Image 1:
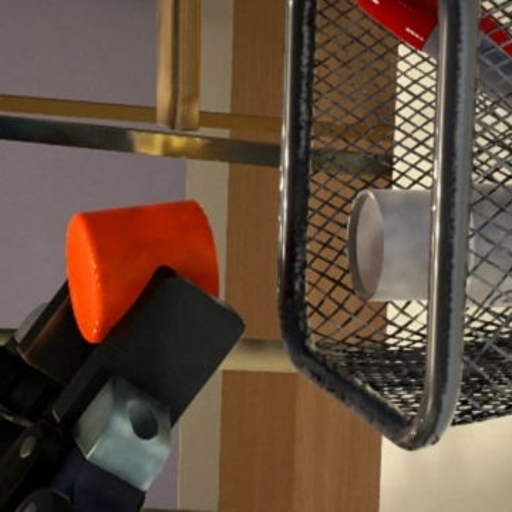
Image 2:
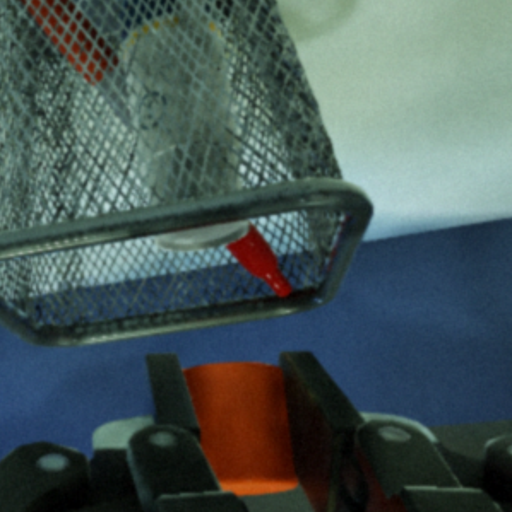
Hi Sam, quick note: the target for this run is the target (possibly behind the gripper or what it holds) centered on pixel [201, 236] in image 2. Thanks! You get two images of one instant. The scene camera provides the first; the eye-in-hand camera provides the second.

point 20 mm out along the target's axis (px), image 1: (273, 245)
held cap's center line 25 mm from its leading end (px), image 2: (235, 489)
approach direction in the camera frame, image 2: [-0.10, -0.95, 0.29]
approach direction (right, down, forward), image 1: [0.97, 0.00, 0.24]
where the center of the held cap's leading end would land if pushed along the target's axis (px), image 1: (363, 263)
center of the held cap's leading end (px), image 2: (224, 377)
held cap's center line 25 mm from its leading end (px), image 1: (82, 278)
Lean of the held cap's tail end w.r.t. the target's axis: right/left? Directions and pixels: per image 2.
left
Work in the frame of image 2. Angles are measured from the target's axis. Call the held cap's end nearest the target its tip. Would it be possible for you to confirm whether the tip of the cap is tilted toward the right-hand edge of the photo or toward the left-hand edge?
It is tilted toward the right-hand edge.
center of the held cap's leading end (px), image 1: (199, 264)
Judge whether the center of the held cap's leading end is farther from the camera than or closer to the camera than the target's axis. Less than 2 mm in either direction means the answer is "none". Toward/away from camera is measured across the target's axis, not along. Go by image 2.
closer
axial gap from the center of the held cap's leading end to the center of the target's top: 36.0 mm
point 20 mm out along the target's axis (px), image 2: (213, 313)
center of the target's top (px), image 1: (364, 245)
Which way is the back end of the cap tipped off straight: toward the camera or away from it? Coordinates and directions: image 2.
The back end is tipped toward the camera.
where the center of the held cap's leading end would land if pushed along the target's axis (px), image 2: (200, 231)
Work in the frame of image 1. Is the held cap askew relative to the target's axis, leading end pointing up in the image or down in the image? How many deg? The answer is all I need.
up, 6 degrees
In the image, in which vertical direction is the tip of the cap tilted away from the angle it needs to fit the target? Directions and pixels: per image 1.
Up
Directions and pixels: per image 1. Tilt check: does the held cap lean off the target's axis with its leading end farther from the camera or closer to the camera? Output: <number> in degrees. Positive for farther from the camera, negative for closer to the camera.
2
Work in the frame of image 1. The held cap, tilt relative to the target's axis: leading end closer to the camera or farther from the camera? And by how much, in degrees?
farther, 2 degrees
